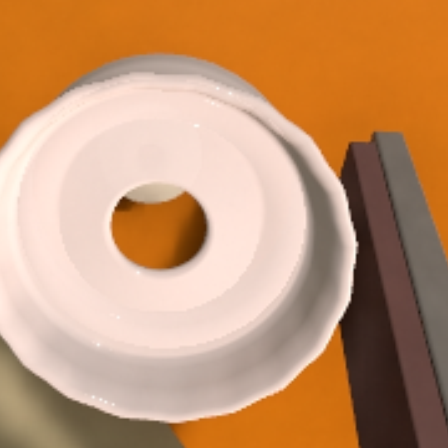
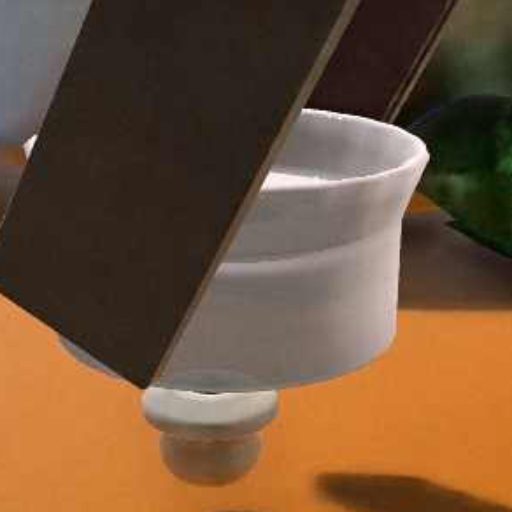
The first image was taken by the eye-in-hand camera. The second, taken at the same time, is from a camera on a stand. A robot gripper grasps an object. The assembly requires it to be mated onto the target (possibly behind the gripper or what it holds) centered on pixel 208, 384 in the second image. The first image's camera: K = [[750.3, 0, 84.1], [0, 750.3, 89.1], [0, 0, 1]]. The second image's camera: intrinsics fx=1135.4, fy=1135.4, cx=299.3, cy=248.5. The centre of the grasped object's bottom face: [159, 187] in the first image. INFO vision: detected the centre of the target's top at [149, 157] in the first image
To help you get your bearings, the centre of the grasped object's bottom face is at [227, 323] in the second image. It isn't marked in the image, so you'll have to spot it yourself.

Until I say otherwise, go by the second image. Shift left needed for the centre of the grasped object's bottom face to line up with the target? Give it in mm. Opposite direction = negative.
2.4
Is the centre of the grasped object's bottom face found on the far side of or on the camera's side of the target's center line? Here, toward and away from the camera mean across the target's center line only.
Far side
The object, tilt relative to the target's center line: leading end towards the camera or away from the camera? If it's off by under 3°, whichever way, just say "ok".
ok
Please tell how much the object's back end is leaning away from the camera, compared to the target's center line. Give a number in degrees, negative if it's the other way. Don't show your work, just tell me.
-1
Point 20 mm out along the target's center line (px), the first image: [148, 207]
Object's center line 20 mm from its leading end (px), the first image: [157, 248]
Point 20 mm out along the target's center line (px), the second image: [207, 230]
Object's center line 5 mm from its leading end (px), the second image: [227, 285]
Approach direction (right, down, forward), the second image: [-0.02, 0.96, 0.28]
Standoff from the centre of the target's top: 7.8 mm
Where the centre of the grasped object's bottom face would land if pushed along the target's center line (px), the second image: [227, 381]
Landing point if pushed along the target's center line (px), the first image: [159, 168]
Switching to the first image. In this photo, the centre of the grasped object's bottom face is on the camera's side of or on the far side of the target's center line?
Far side
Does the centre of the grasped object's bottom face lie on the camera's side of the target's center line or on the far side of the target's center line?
Far side
